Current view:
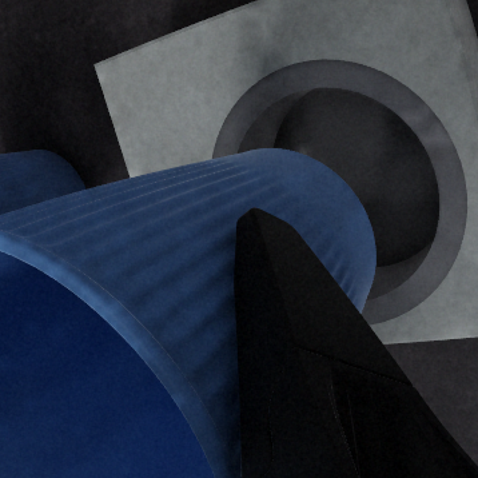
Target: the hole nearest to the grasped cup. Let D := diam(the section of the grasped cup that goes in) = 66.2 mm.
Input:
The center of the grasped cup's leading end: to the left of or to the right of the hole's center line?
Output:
Left
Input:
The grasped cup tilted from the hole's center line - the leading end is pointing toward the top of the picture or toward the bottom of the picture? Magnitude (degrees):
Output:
Up, 2°
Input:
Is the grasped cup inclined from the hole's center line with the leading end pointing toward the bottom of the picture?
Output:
No
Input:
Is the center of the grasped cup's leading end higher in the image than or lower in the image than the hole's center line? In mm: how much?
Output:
Lower, 11.1 mm
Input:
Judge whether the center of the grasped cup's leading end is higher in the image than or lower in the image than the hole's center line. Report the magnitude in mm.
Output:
Lower, 11.1 mm
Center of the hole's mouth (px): [330, 199]
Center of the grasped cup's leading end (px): [282, 244]
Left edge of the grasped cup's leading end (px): [196, 222]
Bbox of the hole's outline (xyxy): [232, 87, 439, 302]
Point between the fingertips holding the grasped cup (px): [133, 321]
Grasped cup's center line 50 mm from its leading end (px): [196, 319]
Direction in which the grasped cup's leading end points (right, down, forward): [0.60, -0.33, 0.72]
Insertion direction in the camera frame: [0.60, -0.31, 0.73]
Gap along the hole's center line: 17.2 mm
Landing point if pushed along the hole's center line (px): [303, 227]
